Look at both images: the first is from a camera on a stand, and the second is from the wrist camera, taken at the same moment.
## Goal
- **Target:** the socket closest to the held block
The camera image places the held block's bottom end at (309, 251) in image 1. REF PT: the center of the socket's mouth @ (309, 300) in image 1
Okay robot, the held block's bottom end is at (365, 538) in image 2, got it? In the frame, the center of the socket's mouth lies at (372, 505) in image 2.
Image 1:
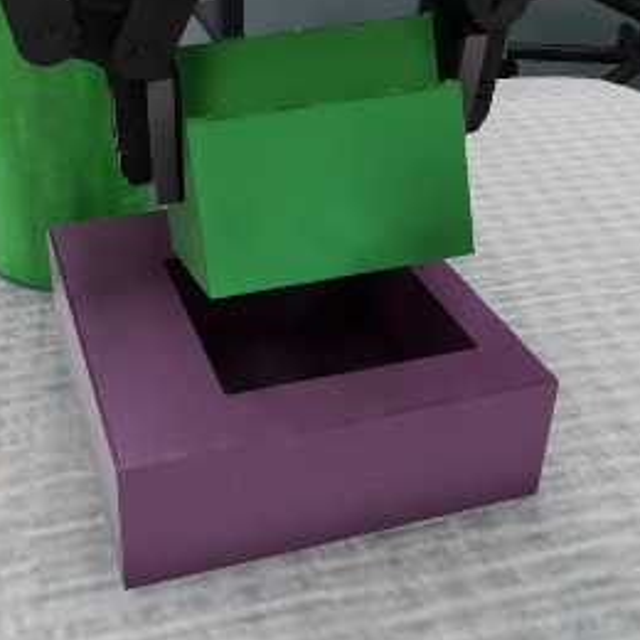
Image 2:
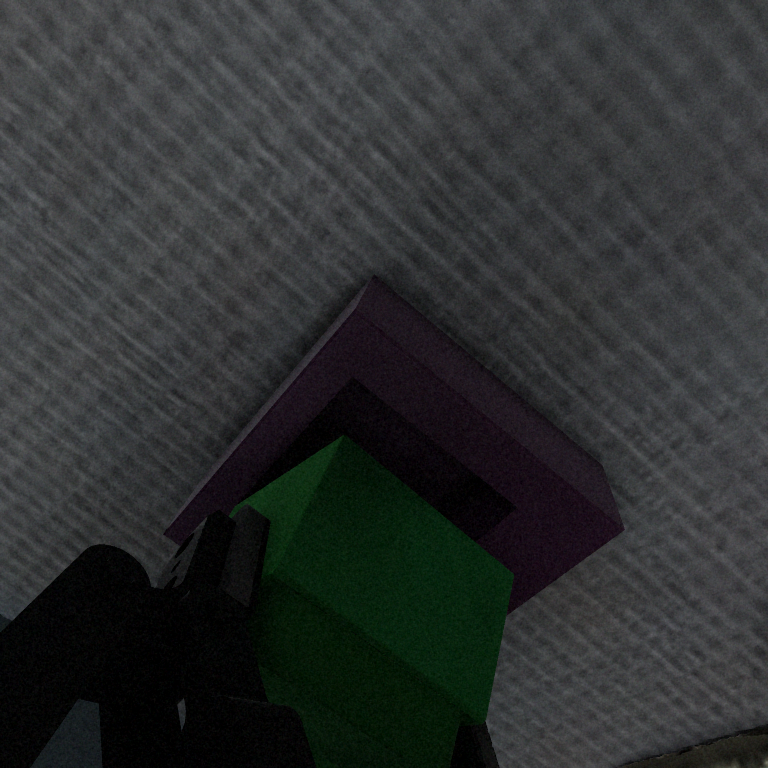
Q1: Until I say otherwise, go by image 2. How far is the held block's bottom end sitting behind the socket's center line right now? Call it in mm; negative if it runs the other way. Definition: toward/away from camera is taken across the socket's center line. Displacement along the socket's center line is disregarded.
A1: 1
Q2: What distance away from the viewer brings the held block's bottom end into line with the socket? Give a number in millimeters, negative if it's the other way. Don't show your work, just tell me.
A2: -1
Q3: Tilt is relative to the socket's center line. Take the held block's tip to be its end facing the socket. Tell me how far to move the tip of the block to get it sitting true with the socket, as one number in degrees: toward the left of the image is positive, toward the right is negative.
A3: 8°
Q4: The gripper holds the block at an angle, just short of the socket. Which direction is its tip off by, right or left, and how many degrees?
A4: Right, 8 degrees
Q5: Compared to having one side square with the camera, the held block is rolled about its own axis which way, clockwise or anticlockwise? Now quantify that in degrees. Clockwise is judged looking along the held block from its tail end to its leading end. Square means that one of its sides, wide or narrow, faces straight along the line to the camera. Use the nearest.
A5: 26° clockwise
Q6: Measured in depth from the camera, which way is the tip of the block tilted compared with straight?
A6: Toward the camera
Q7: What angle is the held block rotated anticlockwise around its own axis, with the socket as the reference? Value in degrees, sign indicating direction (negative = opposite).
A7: -5
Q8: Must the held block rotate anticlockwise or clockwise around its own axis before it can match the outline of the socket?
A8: Anticlockwise
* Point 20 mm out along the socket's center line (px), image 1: (312, 232)
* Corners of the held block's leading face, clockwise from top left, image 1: (172, 249), (385, 214), (475, 253), (209, 299)
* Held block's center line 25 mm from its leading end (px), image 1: (297, 151)
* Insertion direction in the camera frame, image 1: [0.01, 0.87, 0.49]
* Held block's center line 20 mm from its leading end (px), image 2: (339, 601)
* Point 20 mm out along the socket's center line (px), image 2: (361, 549)
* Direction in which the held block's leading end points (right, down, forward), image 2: [0.31, -0.64, 0.70]
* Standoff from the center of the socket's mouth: 14 mm
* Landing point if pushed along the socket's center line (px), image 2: (372, 507)
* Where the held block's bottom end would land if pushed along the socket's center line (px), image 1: (307, 300)
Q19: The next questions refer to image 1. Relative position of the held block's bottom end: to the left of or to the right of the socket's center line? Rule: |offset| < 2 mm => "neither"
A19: neither
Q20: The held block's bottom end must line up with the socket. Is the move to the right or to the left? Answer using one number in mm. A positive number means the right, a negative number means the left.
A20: 1
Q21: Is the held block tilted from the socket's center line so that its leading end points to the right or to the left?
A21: Right
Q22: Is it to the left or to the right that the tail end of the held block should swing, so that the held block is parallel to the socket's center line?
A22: Right
